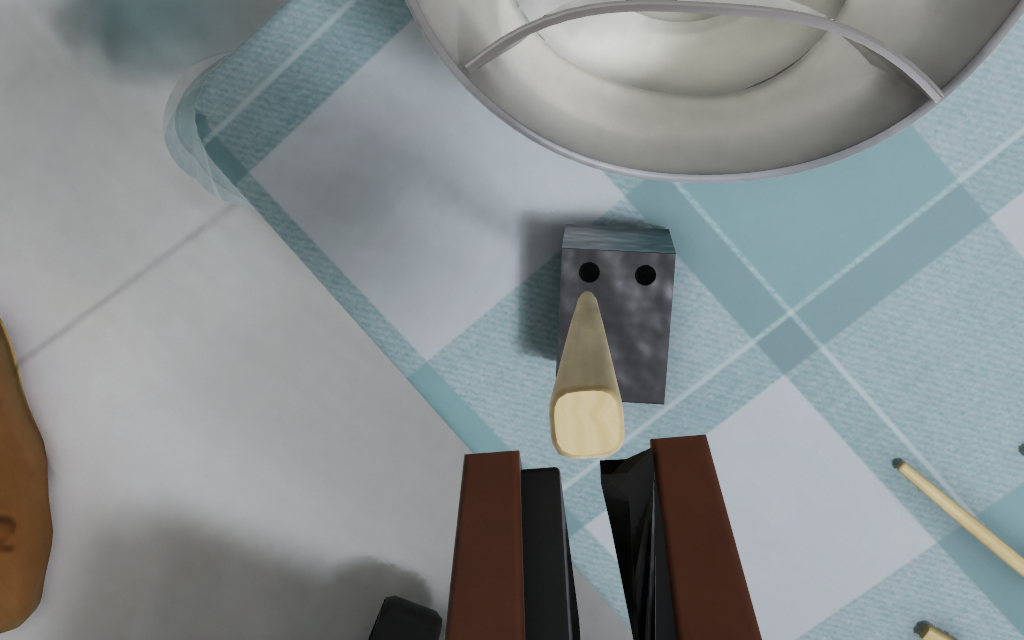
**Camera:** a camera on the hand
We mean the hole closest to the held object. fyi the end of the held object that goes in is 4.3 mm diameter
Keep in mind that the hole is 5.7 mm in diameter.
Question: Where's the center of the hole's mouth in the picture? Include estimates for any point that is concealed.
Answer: (589, 272)

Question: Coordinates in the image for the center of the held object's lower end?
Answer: (587, 297)

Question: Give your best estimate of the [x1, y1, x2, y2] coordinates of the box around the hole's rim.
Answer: [578, 262, 599, 282]

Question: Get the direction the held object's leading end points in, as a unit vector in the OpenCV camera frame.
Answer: [0.07, -0.06, 1.00]

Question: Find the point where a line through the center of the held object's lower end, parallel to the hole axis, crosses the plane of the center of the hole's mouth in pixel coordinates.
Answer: (588, 277)

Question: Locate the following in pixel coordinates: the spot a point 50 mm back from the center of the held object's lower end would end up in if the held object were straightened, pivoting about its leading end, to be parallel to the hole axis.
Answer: (584, 359)

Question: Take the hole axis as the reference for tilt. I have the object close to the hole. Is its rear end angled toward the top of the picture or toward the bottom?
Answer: Top

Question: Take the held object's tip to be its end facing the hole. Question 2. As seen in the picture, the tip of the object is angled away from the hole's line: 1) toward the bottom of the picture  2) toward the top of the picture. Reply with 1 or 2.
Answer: 1

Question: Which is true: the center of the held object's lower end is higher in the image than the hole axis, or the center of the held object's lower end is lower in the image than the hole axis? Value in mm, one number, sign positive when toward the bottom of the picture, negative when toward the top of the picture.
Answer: 2

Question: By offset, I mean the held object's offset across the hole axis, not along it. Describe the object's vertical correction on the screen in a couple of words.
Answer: Move it up

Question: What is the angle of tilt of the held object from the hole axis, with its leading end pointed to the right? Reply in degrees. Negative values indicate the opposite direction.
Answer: -0.4
